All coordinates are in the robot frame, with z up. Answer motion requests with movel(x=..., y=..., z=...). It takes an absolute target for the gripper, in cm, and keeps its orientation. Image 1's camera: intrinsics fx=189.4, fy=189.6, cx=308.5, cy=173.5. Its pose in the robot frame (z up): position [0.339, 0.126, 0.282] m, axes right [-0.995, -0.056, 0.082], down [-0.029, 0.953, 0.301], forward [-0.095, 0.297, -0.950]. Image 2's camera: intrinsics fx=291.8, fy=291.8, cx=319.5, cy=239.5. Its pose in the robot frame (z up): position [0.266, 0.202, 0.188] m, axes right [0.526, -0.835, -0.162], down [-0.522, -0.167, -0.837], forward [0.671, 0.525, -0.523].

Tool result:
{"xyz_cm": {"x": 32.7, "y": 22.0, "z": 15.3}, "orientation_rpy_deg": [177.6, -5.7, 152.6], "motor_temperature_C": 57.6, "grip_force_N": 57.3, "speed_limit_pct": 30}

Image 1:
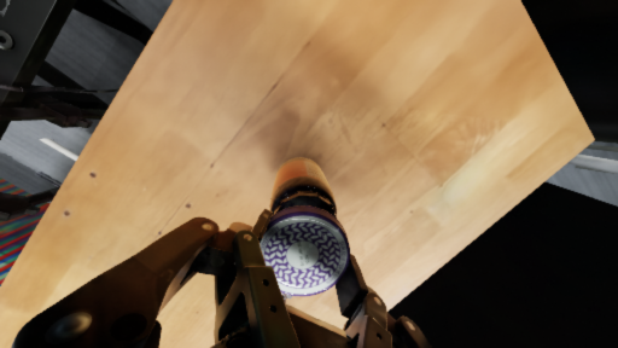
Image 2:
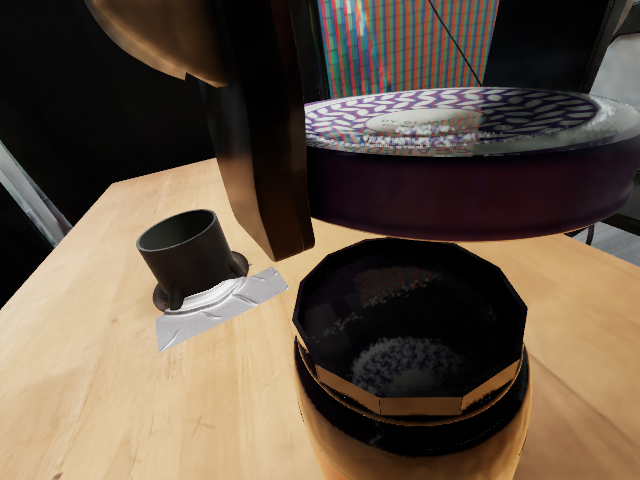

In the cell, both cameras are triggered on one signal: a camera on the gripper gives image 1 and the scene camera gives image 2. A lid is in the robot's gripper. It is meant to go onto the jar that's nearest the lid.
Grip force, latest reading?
57.3 N

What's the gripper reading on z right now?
15.3
